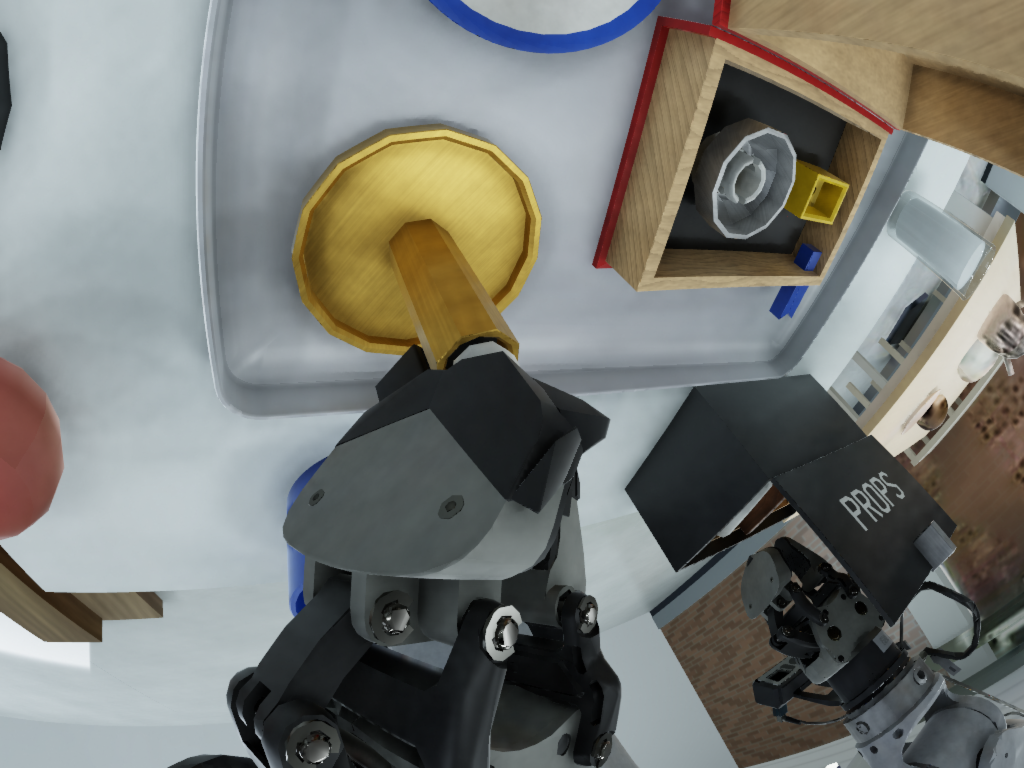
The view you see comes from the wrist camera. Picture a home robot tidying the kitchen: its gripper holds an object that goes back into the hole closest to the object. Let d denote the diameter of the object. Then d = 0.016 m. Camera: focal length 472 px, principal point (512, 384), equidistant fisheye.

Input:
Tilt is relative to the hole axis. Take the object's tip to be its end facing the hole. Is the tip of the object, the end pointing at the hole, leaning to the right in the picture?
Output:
Yes
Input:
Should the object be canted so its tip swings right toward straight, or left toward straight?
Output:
Left
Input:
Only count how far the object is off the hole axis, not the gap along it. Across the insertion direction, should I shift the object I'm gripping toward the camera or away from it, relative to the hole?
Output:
I should shift it away from the camera.
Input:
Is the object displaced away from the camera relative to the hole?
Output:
No
